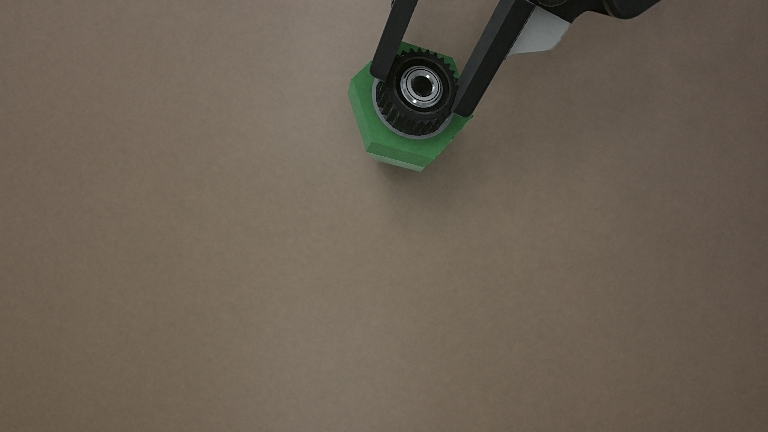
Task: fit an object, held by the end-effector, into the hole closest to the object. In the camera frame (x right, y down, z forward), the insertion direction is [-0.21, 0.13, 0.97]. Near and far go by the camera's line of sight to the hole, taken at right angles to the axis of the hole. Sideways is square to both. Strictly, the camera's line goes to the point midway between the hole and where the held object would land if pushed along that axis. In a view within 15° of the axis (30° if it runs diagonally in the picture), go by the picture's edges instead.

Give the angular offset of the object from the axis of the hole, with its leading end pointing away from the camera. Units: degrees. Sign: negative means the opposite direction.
0
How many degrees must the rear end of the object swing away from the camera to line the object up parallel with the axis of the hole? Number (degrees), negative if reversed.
0
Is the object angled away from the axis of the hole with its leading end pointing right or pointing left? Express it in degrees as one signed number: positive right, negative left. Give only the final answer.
0
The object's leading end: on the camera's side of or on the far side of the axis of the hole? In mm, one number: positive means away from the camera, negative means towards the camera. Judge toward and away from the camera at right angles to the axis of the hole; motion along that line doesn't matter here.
-2.8
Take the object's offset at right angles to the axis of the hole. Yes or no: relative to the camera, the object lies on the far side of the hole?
No
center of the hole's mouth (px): (414, 97)
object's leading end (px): (412, 100)
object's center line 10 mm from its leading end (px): (420, 87)
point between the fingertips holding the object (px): (419, 89)
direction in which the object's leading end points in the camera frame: [-0.21, 0.13, 0.97]
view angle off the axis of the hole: 31 degrees
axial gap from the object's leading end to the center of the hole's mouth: 2.2 mm
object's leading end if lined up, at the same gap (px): (416, 94)
